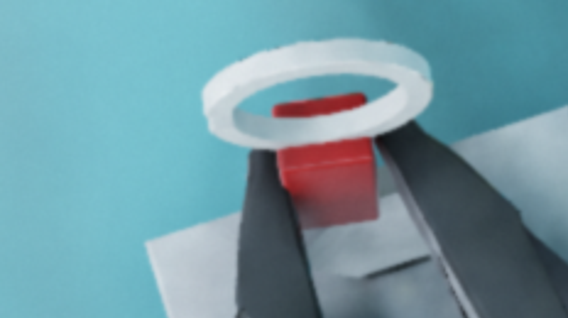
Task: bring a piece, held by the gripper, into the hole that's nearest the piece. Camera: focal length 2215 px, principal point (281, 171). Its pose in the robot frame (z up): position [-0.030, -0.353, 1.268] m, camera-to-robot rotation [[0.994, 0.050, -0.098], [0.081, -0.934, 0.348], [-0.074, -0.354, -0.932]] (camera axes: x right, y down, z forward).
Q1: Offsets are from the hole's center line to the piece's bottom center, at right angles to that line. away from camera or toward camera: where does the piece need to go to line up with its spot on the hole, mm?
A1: toward camera, 6 mm

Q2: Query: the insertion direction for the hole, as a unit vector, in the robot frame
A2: [0.00, 0.00, -1.00]

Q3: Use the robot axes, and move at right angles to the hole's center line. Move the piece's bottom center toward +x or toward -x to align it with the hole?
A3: +x

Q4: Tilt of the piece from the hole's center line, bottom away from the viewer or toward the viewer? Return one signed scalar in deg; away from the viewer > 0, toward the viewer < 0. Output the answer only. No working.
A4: 2

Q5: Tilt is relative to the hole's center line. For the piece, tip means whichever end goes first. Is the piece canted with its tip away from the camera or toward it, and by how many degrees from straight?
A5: Tip away from the camera, 2°

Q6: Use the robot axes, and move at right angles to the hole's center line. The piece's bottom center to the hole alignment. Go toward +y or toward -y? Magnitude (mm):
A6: -y, 5 mm

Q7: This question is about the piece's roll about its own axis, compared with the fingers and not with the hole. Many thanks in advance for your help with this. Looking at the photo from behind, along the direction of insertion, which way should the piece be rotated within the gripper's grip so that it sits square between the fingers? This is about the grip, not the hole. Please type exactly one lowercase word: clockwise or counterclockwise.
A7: counterclockwise

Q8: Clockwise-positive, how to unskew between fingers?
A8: -12°

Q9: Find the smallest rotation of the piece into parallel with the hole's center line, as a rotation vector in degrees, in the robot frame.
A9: [-1, 0, 0]

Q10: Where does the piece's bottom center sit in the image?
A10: (333, 194)

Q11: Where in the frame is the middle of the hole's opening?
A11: (398, 231)

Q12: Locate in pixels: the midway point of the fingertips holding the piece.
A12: (321, 127)

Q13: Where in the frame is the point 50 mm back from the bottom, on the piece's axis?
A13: (313, 75)

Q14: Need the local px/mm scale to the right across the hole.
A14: 6.5

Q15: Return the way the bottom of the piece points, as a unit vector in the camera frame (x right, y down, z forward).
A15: [0.07, 0.33, 0.94]

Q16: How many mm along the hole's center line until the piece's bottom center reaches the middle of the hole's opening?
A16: 3 mm

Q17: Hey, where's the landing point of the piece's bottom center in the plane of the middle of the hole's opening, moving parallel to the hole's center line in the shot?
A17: (334, 200)
